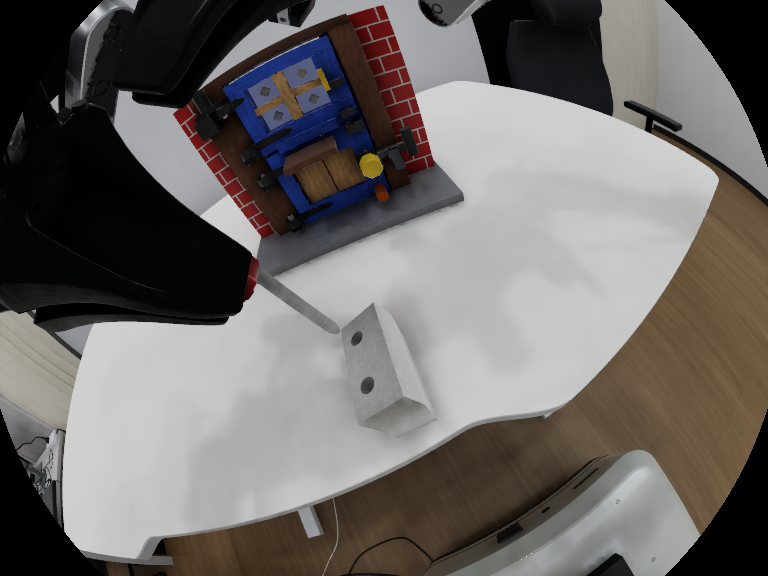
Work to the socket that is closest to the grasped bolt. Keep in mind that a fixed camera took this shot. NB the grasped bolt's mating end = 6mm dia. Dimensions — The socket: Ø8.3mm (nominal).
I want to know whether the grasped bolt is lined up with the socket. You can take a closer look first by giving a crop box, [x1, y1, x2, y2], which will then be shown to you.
[260, 270, 370, 380]
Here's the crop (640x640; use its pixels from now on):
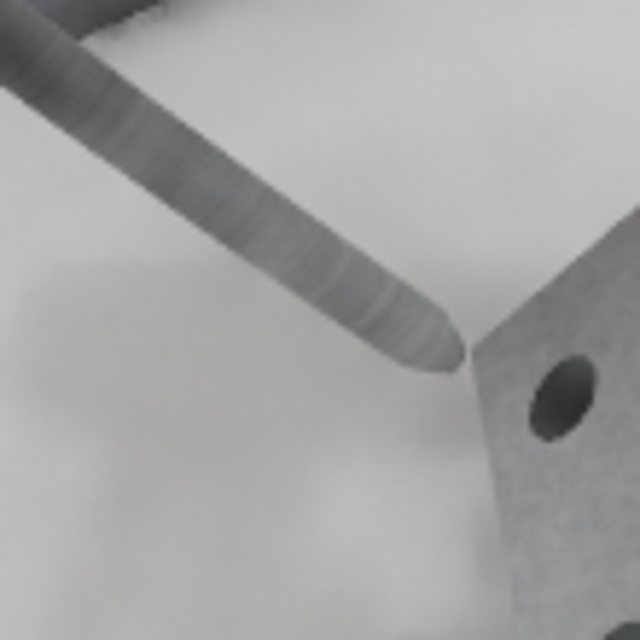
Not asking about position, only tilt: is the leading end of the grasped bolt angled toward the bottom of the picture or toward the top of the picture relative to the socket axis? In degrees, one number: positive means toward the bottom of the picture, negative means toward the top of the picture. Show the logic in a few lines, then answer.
Leading end at (457, 361)
30 mm back along its center line: (169, 159)
If it were straight, that would be at (164, 182)
The difference has a component of 21.5 px toward the top of the picture
At about 13.27 px/mm, that's 21.5 / 13.27 = 1.6 mm
Its tail end leans asin(1.6 / 30) = 3° that way, so its leading end points toward the bottom of the picture
=> 3
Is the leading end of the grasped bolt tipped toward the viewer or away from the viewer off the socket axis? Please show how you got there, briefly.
If it were straight, the grasped bolt would be seen about 58° from end-on
It's seen about 62° from end-on
Its tail end leans 62 - 58 = 4° away from the viewer, so its leading end points toward the viewer
=> toward
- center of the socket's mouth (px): (562, 398)
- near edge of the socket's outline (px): (587, 412)
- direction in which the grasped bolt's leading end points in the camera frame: [0.66, 0.57, 0.49]
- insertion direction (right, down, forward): [0.65, 0.52, 0.56]
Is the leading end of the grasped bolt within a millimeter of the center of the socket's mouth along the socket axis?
no
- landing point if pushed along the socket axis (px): (558, 419)
